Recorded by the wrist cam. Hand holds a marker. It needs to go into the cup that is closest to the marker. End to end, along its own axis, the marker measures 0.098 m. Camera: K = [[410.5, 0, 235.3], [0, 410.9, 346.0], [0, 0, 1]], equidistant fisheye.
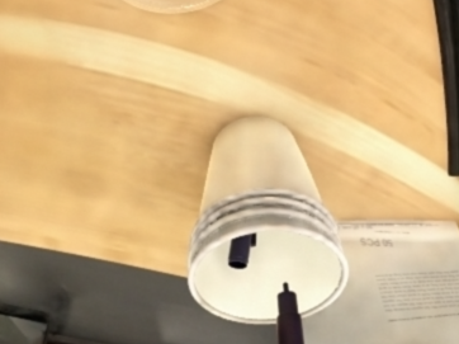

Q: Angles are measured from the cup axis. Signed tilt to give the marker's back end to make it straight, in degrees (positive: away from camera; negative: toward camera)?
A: -4°
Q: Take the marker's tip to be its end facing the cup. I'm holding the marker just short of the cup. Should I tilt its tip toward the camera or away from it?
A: Away from the camera.
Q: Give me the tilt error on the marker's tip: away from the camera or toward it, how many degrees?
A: Toward the camera, 4°
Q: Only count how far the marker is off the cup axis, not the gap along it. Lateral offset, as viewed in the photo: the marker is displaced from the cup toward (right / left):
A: Right
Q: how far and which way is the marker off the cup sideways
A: 8 mm right
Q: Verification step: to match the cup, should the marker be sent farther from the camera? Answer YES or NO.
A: YES
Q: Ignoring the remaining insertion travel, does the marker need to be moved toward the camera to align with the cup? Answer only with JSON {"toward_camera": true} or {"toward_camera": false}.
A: {"toward_camera": false}
